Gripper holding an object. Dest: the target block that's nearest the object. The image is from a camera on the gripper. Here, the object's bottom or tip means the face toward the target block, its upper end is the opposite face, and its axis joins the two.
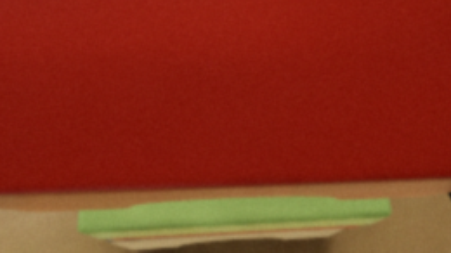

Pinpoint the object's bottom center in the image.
(233, 124)
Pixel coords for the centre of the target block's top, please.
(234, 143)
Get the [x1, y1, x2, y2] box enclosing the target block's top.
[72, 68, 395, 234]
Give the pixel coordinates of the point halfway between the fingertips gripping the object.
(233, 103)
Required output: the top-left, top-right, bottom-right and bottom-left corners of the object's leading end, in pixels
(56, 59), (401, 49), (430, 196), (32, 212)
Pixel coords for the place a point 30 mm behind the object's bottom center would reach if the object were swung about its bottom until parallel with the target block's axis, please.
(230, 42)
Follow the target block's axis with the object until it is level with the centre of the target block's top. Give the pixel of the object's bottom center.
(234, 154)
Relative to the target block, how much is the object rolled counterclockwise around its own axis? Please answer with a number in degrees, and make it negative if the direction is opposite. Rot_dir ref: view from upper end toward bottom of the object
-1
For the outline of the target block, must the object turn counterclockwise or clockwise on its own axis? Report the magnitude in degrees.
counterclockwise, 1°
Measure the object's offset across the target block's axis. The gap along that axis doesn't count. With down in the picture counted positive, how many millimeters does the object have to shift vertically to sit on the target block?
-2.2 mm
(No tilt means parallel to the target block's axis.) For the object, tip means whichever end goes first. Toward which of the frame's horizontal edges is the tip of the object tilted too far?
Toward the top edge
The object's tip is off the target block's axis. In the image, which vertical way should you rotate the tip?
Down
